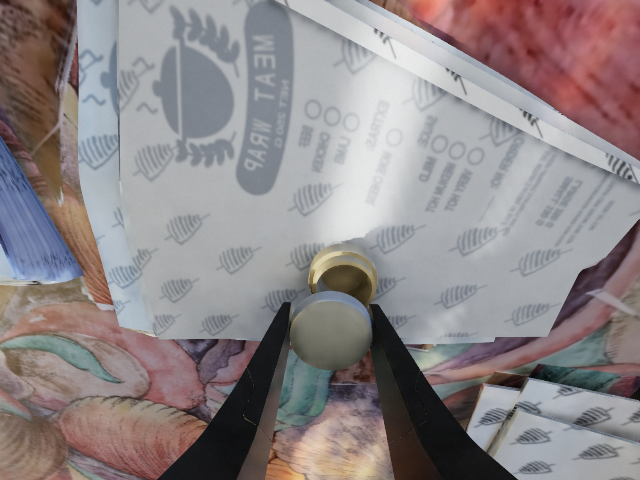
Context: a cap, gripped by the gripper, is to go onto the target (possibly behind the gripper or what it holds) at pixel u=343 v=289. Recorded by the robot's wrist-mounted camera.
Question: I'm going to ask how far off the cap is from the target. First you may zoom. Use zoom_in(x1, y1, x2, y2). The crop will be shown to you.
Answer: zoom_in(260, 220, 430, 390)
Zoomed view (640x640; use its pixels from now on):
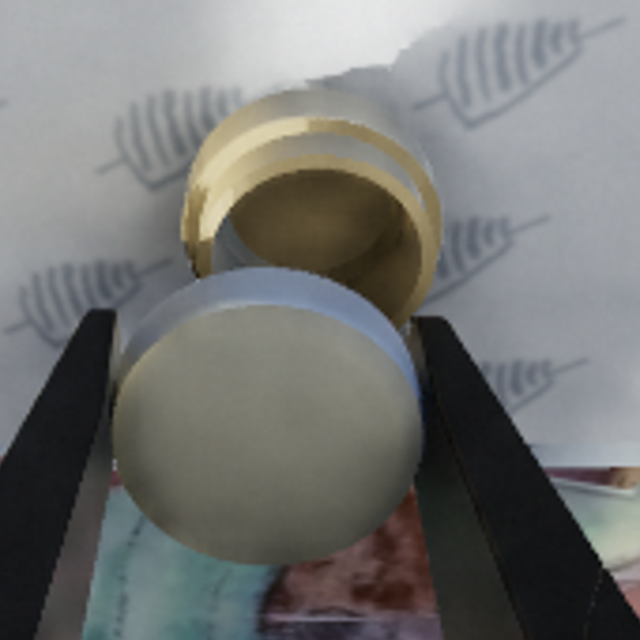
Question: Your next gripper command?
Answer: Swing the cap's rear end 5° away from the camera, pivoting on its leading end. Shift the cap 7.9 mm right and 11.1 mm toward the camera. Then slide it straight on.
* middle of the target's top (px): [316, 261]
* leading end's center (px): [265, 399]
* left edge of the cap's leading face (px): [115, 405]
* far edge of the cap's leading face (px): [273, 521]
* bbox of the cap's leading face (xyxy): [116, 265, 416, 520]
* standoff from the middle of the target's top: 14.4 mm
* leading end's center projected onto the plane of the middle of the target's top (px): [264, 328]
